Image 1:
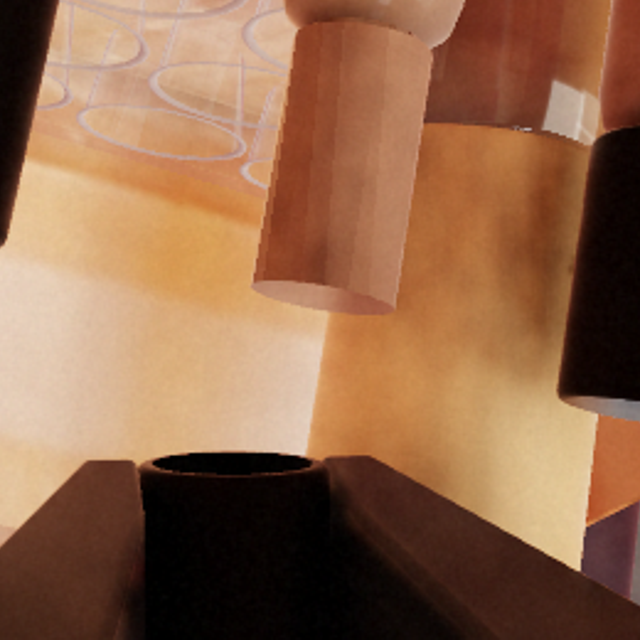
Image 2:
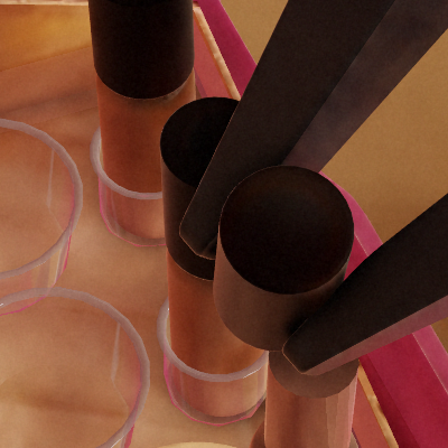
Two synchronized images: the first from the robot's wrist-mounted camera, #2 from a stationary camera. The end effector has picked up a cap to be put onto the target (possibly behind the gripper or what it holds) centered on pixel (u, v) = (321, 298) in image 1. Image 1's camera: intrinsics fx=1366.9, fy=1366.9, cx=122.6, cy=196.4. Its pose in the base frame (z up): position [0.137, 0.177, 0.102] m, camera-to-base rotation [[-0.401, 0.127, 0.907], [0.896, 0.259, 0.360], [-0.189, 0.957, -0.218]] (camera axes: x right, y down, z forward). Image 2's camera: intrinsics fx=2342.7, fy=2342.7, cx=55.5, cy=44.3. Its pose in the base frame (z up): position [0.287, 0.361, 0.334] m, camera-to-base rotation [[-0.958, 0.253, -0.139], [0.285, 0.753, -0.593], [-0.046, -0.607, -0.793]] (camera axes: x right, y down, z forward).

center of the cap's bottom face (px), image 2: [275, 292]
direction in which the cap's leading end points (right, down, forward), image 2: [0.04, 0.38, 0.92]
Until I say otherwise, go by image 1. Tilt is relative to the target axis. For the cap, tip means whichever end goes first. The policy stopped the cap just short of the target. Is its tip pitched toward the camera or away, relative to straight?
Its tip is pitched toward the camera.
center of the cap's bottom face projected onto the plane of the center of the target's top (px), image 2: [272, 348]
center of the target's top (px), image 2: [313, 358]
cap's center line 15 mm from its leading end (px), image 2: [281, 254]
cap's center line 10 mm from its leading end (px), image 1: [234, 596]
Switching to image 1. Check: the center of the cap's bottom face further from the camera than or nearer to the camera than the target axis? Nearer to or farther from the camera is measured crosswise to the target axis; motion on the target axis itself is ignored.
further
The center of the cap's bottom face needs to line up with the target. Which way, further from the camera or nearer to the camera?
nearer
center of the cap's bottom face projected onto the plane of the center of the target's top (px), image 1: [261, 293]
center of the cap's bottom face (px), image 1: [232, 462]
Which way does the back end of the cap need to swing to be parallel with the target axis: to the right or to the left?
left
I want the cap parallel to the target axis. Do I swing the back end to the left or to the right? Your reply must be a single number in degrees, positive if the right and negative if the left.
-10
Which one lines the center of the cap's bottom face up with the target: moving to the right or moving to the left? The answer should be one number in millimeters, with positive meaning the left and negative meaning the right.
-5
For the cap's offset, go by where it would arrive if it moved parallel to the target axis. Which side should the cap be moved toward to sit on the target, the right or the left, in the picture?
right
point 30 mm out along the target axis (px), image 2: [324, 223]
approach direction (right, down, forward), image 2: [0.05, 0.61, 0.79]
